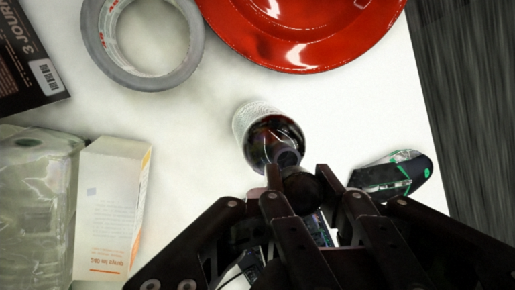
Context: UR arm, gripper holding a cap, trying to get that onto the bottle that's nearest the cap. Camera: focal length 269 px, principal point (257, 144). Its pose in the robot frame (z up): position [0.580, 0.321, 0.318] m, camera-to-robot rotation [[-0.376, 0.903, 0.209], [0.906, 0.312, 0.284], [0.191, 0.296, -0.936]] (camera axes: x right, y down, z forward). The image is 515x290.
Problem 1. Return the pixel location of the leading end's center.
(294, 186)
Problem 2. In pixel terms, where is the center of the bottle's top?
(287, 161)
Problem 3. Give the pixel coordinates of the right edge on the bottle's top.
(301, 160)
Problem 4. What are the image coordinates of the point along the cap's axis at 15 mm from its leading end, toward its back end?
(299, 192)
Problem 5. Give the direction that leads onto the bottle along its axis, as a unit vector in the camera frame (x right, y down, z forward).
[-0.19, -0.30, 0.94]
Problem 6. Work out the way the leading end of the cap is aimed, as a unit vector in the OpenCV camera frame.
[-0.06, -0.09, 0.99]
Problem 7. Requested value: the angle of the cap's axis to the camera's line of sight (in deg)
18
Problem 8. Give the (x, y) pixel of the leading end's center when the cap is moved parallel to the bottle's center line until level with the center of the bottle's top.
(278, 164)
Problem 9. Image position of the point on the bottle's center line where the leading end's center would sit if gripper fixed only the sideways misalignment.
(305, 182)
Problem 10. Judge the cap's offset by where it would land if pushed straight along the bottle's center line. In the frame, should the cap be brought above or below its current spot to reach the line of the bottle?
Above
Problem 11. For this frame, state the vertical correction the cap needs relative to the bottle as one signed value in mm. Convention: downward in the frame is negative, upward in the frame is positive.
+2 mm
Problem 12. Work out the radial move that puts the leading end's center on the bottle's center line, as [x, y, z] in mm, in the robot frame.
[-4.7, 5.8, 0.0]
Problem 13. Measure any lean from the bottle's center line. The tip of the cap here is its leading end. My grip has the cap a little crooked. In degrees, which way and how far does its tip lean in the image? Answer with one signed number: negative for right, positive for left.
-7°
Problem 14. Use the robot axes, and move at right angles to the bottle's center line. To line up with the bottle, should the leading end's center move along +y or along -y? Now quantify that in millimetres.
6 mm +y
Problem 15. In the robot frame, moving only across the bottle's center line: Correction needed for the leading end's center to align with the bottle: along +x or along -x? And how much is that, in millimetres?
5 mm -x
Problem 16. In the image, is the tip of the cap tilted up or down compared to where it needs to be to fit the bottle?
down
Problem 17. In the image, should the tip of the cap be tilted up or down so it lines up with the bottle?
up
